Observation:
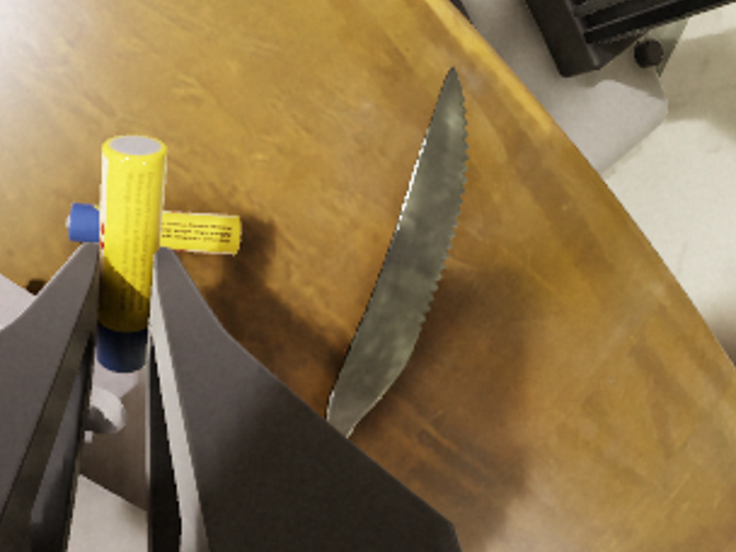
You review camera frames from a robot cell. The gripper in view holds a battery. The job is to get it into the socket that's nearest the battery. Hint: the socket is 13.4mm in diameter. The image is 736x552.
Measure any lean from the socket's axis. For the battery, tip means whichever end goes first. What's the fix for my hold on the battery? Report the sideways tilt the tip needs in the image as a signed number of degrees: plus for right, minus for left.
-18.6°
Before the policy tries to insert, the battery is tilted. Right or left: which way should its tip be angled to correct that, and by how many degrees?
Left, 18.6 degrees
